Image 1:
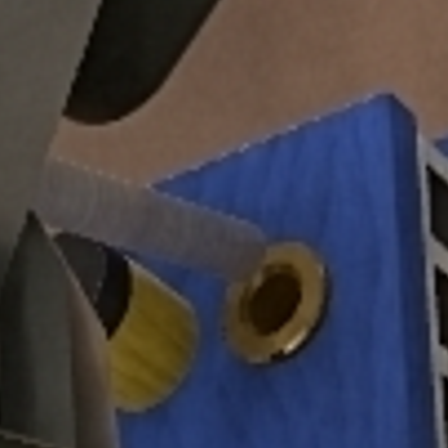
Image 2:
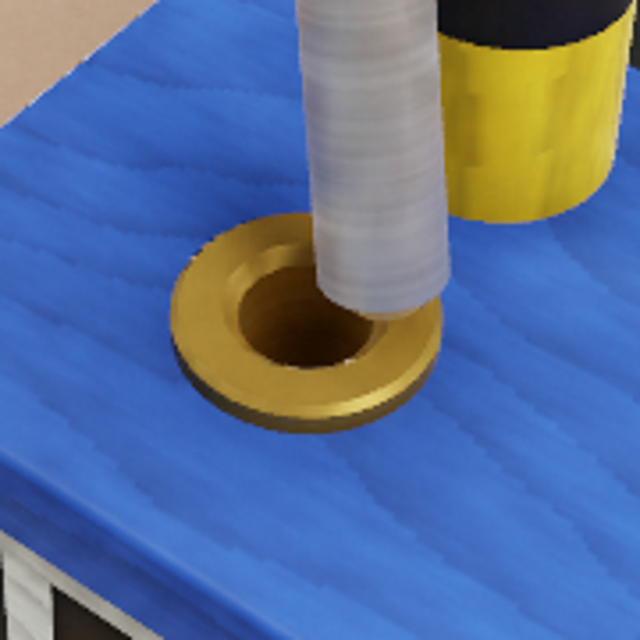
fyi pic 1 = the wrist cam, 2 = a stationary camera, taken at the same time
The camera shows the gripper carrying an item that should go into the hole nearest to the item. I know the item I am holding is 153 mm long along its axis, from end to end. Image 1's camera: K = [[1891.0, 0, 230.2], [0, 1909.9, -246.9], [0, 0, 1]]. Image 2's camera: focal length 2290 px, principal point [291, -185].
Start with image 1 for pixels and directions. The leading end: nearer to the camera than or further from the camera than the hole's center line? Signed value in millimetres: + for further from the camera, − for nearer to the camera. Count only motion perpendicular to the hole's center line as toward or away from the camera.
4.3
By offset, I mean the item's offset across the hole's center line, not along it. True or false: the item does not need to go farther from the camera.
True
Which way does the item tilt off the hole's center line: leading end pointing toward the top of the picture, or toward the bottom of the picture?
up
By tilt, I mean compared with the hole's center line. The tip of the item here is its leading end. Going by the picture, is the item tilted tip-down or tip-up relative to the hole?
tip-up
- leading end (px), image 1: [252, 255]
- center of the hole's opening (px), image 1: [270, 299]
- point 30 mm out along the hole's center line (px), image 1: [135, 195]
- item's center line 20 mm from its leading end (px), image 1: [150, 223]
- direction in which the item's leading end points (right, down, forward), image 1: [0.67, 0.38, 0.64]
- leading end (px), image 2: [385, 299]
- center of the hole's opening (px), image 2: [306, 304]
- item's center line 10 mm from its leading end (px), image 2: [375, 156]
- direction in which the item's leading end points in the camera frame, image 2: [0.07, 0.92, 0.37]
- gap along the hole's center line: 3.2 mm
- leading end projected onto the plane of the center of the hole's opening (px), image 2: [382, 335]
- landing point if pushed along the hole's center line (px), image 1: [266, 266]
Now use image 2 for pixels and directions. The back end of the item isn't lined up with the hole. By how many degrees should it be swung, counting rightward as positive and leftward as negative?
+6.1°
